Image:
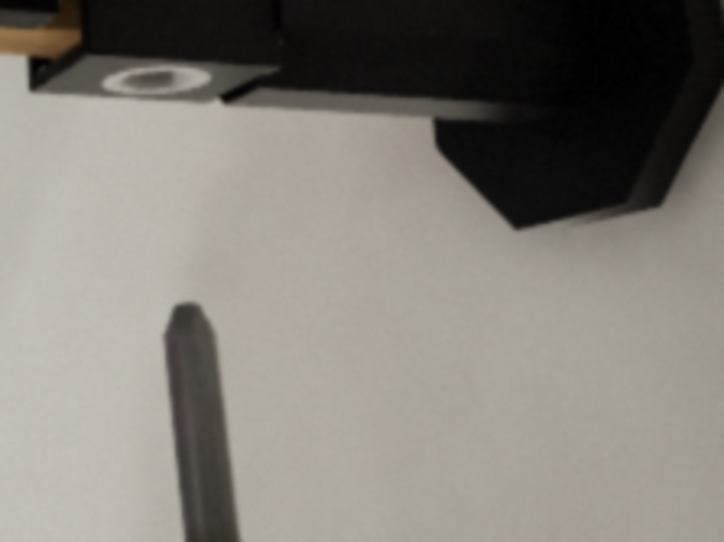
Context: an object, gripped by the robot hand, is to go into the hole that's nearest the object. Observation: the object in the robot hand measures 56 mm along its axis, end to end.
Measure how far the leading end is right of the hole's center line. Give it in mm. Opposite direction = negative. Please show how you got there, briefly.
Leading end at x=186, y=303, hole at x=156, y=80
Gap along the axis ≈ 29.9 mm
Pushed straight in, it lands at x=168, y=68
Its miss has a component of 13.7 px right
Scale that way ≈ 7.92 px/mm
Offset = 13.7 / 7.92 = 1.7 mm
Answer: 1.7

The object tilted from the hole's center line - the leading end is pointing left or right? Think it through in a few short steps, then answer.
Leading end at x=186, y=303
20 mm back along its center line: x=205, y=474
If it were straight, that would be at x=199, y=474
The difference has a component of 6.1 px right
At about 8.72 px/mm, that's 6.1 / 8.72 = 0.7 mm
Its rear end leans asin(0.7 / 20) = 2° that way, so its leading end points left
Answer: left

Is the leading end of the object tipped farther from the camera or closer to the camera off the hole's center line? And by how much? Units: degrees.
0 degrees

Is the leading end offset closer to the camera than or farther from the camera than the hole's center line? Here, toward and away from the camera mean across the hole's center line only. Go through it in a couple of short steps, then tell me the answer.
Leading end at x=186, y=303, hole at x=156, y=80
Gap along the axis ≈ 29.9 mm
Pushed straight in, it lands at x=168, y=68
Its miss has a component of 11.6 px closer to the camera
Scale that way ≈ 1.94 px/mm
Offset = 11.6 / 1.94 = 6.0 mm
Answer: closer

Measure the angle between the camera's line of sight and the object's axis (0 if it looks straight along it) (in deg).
84

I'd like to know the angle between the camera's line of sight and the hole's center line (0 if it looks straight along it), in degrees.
76

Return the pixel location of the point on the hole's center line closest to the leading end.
x=172, y=309

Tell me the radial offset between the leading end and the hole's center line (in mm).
6.2
